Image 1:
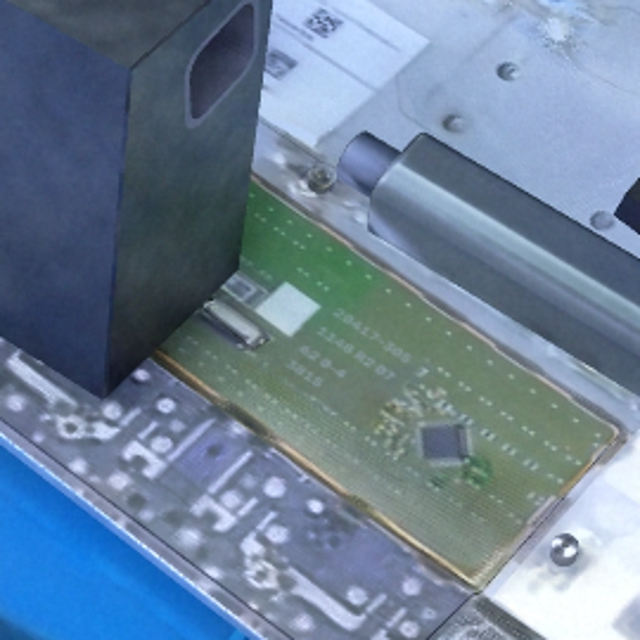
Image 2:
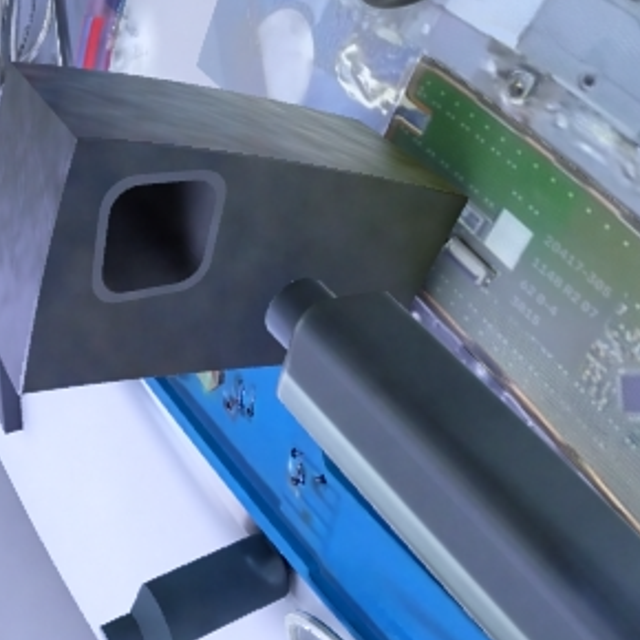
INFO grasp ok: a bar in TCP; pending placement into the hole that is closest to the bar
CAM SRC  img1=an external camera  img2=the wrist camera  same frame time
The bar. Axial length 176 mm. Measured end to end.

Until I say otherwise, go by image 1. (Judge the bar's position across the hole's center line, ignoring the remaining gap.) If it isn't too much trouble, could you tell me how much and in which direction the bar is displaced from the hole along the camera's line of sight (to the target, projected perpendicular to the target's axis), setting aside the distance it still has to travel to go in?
8.4 mm away from the camera
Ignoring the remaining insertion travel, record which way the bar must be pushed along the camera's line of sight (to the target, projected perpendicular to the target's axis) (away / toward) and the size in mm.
Toward, 8.4 mm
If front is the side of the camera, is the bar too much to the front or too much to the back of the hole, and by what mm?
Too much to the back, 8.4 mm.
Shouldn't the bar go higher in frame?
Yes
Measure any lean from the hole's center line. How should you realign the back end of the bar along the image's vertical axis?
Tilt it up
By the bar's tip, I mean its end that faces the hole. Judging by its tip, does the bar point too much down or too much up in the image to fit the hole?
up
